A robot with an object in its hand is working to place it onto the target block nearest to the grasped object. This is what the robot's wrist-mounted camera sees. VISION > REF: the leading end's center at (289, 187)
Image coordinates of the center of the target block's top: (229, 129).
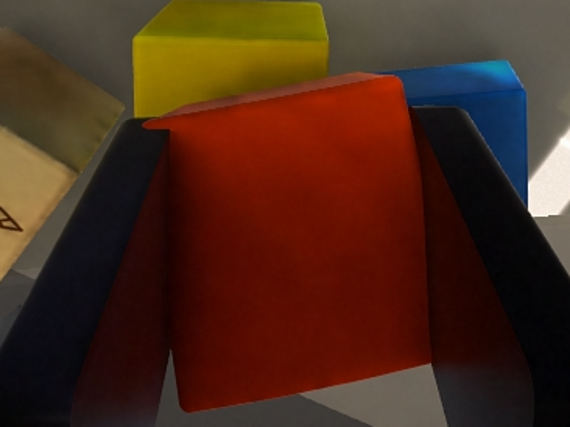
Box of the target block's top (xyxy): [130, 36, 329, 214]
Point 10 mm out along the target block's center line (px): (222, 160)
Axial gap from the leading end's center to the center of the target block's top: 0.0073 m
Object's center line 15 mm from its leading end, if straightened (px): (288, 252)
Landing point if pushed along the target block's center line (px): (290, 163)
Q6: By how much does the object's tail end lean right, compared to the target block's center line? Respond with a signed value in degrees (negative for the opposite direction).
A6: -2.8
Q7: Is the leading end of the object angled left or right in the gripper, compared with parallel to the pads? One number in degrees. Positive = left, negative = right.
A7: -1.1
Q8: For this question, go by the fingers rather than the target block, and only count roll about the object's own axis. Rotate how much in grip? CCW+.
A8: -9.7°
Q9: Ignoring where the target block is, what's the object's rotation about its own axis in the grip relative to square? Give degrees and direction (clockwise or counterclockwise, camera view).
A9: 9.7° counterclockwise
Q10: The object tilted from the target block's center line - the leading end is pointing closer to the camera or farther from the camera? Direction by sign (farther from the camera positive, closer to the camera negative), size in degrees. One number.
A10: 21.0
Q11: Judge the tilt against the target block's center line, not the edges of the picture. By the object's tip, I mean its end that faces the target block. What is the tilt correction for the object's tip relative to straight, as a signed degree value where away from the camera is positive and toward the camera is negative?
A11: -21.0°
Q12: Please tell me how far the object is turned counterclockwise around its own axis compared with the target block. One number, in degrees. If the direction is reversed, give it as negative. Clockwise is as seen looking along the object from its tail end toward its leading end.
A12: 12.4
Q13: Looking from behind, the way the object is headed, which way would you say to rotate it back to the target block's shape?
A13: Clockwise.
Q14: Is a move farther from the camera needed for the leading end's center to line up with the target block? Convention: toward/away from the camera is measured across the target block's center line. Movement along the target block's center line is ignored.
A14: No
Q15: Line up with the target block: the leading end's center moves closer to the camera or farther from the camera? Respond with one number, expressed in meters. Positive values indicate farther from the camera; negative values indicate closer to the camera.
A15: -0.0048
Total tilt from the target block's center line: 21.2°
